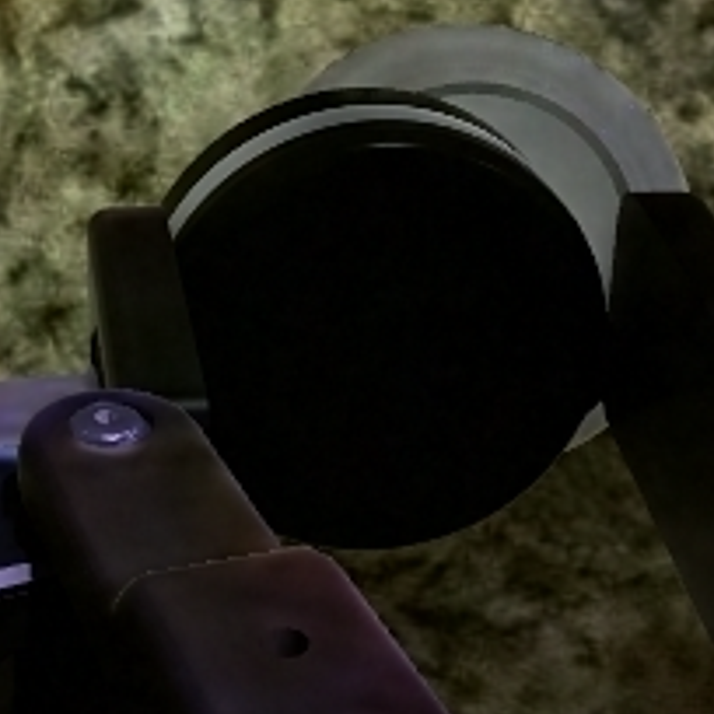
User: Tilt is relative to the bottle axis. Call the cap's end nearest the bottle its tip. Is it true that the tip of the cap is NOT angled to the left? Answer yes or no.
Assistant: no

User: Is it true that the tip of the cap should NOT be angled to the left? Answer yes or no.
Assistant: yes

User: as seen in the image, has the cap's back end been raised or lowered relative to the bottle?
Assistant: it's been lowered.

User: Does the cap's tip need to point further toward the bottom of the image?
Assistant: Yes

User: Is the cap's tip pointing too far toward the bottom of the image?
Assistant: No

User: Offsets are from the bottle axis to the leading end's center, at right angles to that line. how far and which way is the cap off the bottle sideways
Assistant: 12.3 mm left

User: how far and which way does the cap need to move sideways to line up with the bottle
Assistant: 12.3 mm right

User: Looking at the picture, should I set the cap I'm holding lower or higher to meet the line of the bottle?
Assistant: higher
